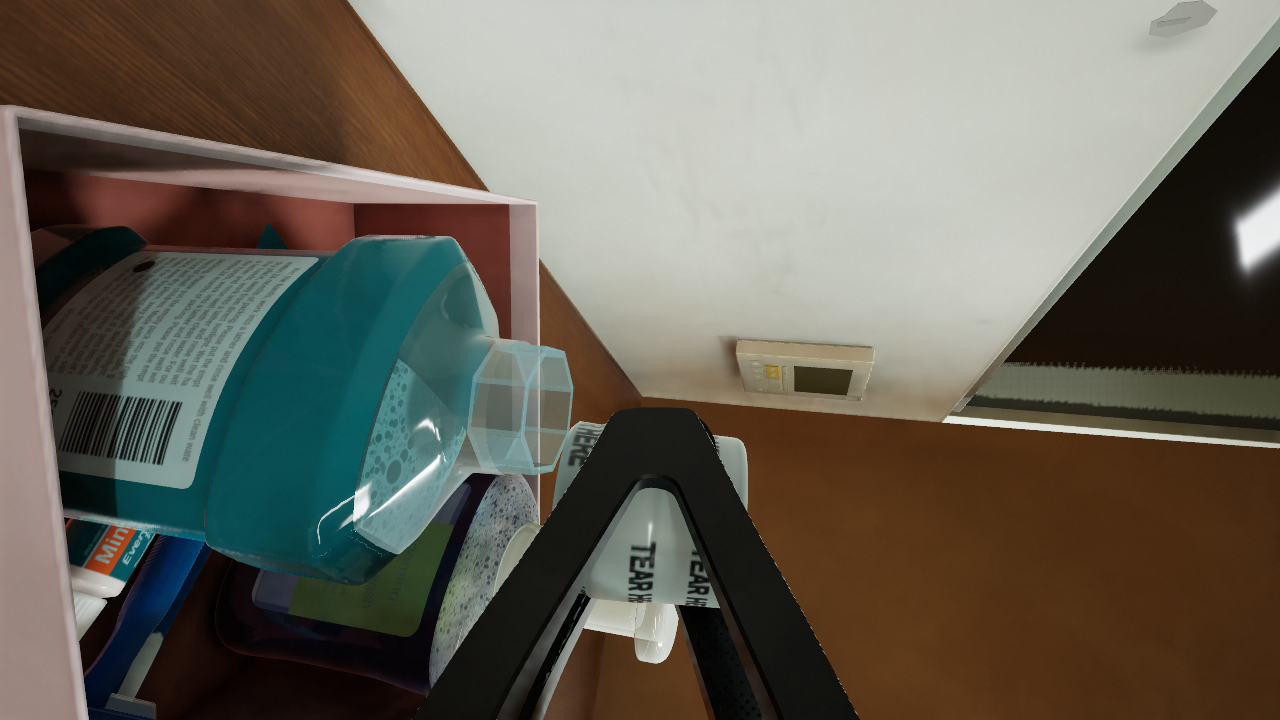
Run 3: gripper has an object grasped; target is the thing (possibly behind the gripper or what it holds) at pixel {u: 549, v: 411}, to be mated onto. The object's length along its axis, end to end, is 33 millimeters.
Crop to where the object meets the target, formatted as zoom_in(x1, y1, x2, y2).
zoom_in(340, 130, 930, 720)
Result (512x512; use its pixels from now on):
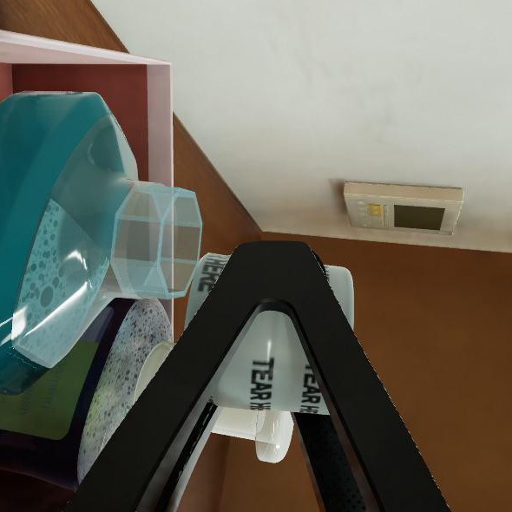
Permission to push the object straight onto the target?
No. Tilt the object's rear end 11.2° towards the camera, pivoting on its leading end. Move the object 17.4 mm up in the image. Then push it straight on.
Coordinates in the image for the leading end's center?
[196, 324]
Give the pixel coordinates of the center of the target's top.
[181, 243]
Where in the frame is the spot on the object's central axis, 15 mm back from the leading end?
[264, 331]
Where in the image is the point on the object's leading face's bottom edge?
[187, 399]
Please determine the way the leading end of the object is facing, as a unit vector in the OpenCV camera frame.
[-0.99, -0.09, 0.06]
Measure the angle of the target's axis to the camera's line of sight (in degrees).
67.9
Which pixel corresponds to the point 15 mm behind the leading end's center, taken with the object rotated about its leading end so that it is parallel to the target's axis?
[262, 333]
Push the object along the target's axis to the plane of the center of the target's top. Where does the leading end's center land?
[169, 320]
